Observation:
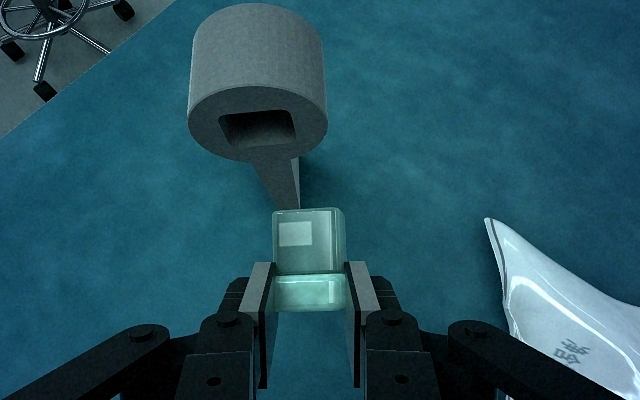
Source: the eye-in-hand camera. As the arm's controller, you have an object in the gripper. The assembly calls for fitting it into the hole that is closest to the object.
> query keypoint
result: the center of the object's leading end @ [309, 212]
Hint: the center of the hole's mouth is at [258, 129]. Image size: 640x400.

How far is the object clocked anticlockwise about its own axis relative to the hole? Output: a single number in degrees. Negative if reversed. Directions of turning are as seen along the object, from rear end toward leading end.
5
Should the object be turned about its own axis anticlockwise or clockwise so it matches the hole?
clockwise
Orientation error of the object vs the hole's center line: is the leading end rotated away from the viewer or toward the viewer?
toward
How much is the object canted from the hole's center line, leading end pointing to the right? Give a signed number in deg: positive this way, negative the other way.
0
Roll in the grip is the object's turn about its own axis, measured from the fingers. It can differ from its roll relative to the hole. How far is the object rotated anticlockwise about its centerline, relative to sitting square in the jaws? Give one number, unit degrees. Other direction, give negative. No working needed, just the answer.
11
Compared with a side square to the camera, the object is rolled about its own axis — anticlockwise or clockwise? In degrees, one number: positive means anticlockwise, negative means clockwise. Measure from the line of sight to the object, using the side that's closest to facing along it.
11
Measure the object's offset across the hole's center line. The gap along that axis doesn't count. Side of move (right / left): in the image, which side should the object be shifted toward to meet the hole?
Left
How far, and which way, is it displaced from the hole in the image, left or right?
17.0 mm right
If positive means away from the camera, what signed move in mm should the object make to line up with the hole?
-2.0 mm
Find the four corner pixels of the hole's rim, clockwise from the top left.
[214, 115], [289, 108], [298, 142], [231, 148]
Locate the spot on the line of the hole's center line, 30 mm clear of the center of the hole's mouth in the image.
[258, 205]
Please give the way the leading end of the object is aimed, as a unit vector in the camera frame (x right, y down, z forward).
[-0.04, -0.98, 0.19]
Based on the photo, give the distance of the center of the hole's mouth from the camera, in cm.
17.6 cm
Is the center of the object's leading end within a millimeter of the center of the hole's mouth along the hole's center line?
no
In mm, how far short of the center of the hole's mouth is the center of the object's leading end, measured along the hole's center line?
32.0 mm
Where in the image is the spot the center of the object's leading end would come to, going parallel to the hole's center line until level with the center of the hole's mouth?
[305, 132]
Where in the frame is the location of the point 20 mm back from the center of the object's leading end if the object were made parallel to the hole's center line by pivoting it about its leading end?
[311, 270]
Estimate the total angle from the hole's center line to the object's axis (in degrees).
14 deg
